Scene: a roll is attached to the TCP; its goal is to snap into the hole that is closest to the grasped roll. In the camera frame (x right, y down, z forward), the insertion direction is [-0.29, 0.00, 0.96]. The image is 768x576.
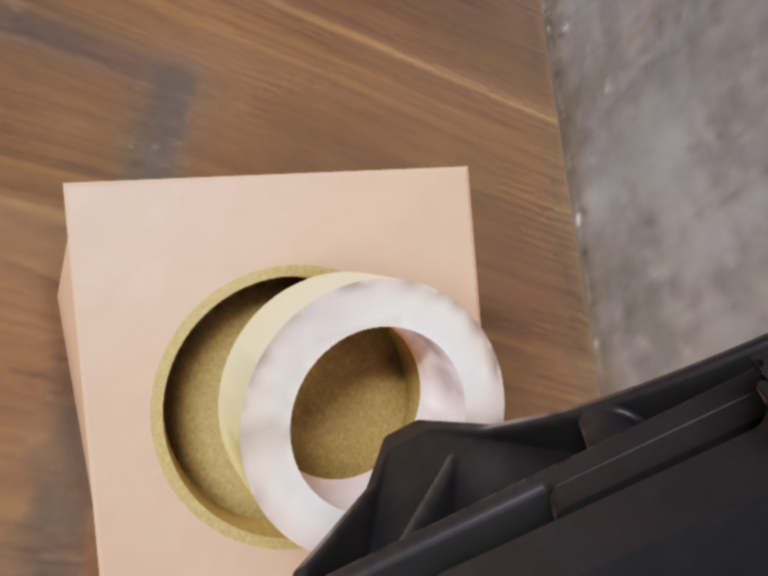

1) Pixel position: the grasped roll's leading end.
(345, 397)
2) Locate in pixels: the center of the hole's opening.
(299, 406)
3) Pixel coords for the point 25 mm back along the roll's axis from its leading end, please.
(380, 419)
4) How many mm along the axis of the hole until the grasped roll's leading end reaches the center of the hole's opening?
Hard to tell from nearly end-on: roughly 0 to 14 mm. A look from the side would help.
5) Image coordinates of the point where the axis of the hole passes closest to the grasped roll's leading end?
(304, 410)
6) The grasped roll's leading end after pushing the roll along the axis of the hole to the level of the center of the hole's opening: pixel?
(339, 393)
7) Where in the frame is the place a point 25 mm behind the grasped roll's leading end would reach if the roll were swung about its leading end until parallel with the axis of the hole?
(369, 411)
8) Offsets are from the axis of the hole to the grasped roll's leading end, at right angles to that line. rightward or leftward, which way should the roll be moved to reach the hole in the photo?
leftward
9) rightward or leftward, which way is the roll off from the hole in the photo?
rightward
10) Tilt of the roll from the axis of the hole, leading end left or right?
Left
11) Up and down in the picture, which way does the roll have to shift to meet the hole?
Down
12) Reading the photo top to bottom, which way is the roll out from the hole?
Toward the top
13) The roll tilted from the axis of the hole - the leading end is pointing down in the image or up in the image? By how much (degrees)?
Up, 5°
